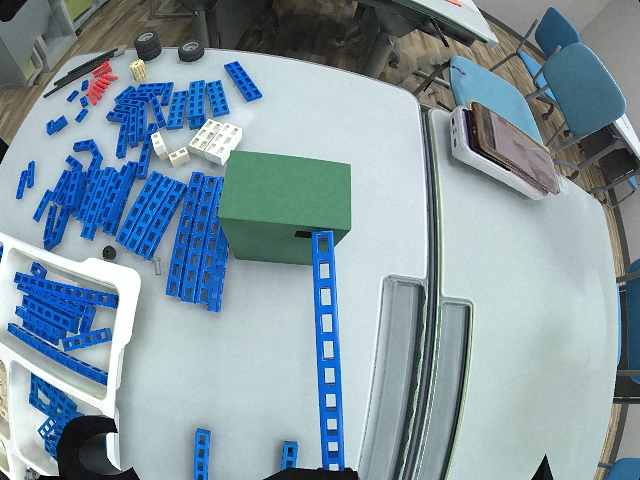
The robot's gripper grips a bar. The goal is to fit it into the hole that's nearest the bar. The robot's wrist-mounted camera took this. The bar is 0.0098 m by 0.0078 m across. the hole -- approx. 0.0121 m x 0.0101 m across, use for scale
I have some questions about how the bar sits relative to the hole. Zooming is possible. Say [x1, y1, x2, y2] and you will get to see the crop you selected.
[280, 210, 390, 320]
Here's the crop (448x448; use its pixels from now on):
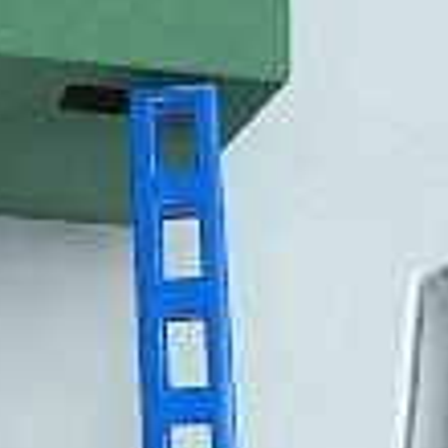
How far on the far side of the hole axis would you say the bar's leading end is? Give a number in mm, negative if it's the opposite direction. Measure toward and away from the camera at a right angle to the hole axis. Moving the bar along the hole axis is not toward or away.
-6
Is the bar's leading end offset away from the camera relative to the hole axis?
No
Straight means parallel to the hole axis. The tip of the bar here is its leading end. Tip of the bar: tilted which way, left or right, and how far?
5° to the left
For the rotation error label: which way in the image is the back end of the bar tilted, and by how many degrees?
Right, 5°
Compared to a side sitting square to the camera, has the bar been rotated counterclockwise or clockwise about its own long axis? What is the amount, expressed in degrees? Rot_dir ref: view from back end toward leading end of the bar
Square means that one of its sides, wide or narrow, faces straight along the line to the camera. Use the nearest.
2° counterclockwise
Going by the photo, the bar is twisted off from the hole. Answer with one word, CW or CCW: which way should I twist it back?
CW
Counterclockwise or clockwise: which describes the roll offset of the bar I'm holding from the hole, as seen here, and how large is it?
Counterclockwise, 15°.
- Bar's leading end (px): [173, 96]
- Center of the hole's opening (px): [113, 101]
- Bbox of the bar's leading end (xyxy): [127, 82, 217, 110]
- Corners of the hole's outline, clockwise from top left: [67, 83], [171, 93], [154, 118], [57, 109]
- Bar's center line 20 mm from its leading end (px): [182, 270]
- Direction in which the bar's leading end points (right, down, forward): [-0.05, -0.95, 0.30]
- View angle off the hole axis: 72°
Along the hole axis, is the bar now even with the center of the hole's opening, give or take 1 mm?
Yes
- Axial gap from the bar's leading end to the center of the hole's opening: 1 mm
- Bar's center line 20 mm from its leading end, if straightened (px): [168, 271]
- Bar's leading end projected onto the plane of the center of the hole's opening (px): [174, 88]
